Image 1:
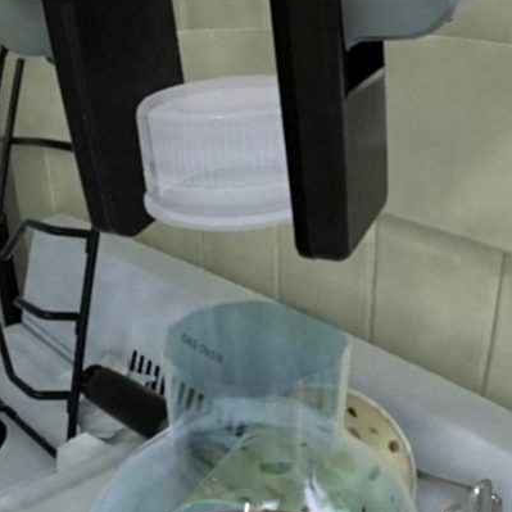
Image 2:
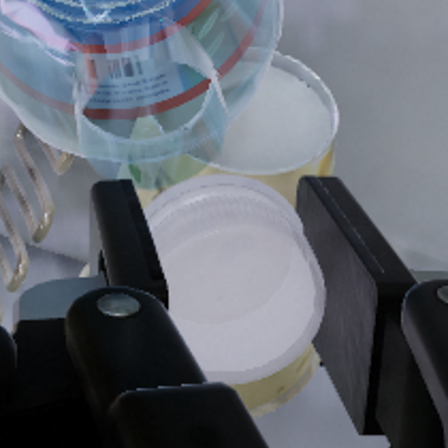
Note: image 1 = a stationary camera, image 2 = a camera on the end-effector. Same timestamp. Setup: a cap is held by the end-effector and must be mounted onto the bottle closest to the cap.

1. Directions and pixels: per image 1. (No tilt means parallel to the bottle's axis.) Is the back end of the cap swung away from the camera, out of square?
No
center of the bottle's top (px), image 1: (254, 336)
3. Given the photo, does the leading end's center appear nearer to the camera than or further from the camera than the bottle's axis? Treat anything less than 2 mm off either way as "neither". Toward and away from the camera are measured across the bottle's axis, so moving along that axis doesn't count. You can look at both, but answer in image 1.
further
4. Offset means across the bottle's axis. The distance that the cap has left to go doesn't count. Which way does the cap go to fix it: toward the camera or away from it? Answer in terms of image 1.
Toward the camera, 16.9 mm.
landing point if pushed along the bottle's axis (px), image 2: (199, 202)
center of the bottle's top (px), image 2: (153, 127)
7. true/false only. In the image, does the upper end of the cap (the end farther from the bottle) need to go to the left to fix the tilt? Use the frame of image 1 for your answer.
false
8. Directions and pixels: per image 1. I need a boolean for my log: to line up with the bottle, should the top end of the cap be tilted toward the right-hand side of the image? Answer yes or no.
yes
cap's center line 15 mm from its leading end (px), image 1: (233, 91)
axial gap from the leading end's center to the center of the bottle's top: 15.1 mm
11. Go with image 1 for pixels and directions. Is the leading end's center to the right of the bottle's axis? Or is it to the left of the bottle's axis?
left
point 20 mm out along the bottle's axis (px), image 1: (251, 186)
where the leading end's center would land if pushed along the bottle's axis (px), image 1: (246, 287)
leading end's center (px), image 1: (243, 191)
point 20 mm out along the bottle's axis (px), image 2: (169, 195)
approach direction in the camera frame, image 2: [-0.03, -0.44, 0.90]
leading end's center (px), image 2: (215, 256)
